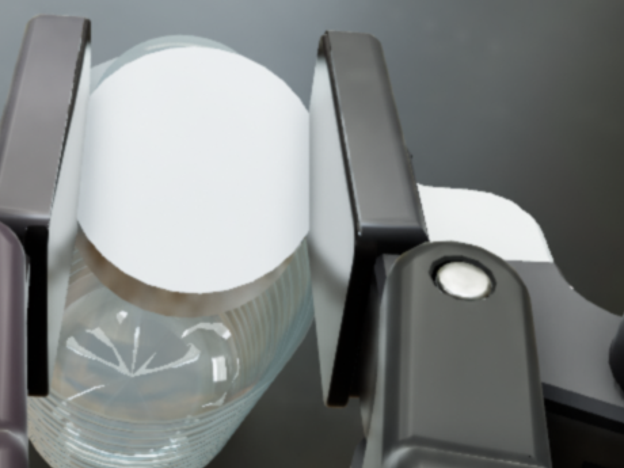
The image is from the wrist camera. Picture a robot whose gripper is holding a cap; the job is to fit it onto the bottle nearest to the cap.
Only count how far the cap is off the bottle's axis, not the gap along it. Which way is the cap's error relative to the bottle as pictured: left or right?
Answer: Right

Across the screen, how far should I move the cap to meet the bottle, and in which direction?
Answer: 2.7 mm to the left

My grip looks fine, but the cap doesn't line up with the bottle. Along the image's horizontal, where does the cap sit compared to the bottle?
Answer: To the right of it.

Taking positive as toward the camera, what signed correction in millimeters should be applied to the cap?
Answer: -13.3 mm
